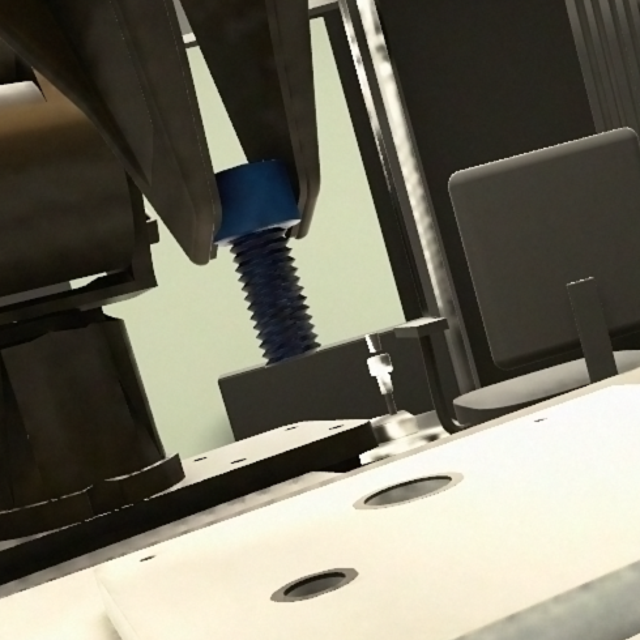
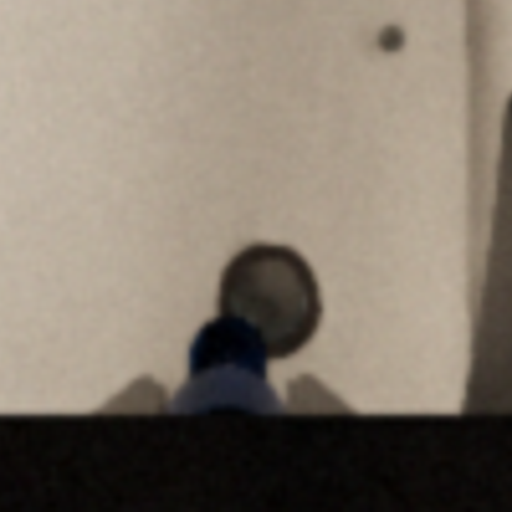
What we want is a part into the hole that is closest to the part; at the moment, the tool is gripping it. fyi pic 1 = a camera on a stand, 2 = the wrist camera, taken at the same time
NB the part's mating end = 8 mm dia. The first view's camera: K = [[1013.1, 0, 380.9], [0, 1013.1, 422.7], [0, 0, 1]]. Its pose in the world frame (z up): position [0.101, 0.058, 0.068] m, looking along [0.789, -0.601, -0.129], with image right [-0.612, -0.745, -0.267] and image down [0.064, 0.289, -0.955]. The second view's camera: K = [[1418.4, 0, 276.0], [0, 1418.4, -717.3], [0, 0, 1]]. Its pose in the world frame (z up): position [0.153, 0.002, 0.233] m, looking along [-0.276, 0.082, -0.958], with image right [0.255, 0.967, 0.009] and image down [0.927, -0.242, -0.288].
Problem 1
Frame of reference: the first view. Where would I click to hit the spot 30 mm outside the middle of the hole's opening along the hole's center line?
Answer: (254, 380)
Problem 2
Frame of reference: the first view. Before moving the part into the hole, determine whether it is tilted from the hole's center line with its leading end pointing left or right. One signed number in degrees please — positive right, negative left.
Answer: 1
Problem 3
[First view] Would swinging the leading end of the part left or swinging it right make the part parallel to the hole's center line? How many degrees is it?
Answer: Left, 1°
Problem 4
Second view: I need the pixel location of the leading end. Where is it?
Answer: (227, 358)
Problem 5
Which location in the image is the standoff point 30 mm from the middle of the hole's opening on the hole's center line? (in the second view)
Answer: (270, 418)
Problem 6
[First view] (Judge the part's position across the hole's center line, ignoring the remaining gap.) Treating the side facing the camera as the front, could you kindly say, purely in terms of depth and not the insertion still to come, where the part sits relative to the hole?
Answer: In front of it
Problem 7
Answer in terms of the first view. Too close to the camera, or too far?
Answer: Too close.
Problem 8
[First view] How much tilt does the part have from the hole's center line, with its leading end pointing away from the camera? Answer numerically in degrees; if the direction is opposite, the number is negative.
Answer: -1
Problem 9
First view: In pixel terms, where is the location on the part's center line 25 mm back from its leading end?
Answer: (238, 175)
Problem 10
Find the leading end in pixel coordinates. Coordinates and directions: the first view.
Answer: (294, 358)
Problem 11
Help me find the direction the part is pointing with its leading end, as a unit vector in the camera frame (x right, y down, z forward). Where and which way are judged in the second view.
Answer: [-0.02, 0.27, 0.96]
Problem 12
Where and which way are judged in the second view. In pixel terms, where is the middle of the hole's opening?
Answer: (269, 301)
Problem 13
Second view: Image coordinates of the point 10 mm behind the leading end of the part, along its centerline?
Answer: (226, 406)
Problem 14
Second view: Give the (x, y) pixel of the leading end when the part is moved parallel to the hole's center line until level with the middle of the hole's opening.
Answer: (234, 246)
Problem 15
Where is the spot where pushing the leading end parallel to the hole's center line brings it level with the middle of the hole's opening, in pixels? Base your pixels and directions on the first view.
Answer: (357, 579)
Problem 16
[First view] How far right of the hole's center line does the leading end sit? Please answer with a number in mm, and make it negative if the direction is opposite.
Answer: 5.9
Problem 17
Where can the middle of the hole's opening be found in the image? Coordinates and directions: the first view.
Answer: (314, 584)
